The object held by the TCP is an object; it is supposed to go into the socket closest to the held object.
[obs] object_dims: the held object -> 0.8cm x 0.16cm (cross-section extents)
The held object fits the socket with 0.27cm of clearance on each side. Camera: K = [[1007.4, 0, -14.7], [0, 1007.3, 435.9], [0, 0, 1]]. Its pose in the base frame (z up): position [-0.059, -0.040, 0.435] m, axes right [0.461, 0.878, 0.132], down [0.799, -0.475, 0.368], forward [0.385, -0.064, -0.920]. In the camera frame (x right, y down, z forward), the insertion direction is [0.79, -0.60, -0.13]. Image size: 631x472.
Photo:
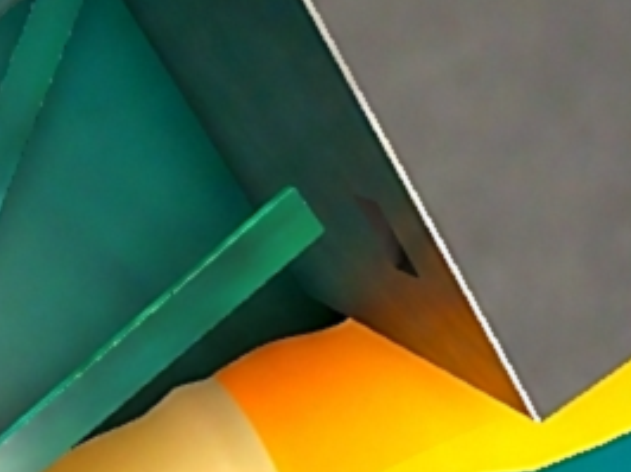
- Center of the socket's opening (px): x=386, y=236
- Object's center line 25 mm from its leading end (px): x=160, y=334
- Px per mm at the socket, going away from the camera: 2.2
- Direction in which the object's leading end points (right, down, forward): [0.74, -0.65, -0.20]
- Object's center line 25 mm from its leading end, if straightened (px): x=152, y=324
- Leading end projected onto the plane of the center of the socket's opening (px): x=359, y=168
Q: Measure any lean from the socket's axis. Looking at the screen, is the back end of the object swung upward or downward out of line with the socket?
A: downward
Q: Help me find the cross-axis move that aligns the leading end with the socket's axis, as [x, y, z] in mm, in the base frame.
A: [12.0, 2.0, -4.0]
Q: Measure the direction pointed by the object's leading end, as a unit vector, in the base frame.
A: [-0.25, 0.97, 0.04]
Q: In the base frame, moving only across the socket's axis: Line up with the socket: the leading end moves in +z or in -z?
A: -z
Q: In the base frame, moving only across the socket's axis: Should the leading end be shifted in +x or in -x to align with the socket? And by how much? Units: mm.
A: 12.0 mm +x
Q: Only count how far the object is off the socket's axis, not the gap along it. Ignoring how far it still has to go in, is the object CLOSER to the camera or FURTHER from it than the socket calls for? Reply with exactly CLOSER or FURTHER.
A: CLOSER
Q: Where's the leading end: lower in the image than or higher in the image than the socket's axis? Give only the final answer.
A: Higher
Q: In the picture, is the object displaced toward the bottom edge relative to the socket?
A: No
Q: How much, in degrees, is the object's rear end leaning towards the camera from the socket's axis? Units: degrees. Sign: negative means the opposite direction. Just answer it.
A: -4
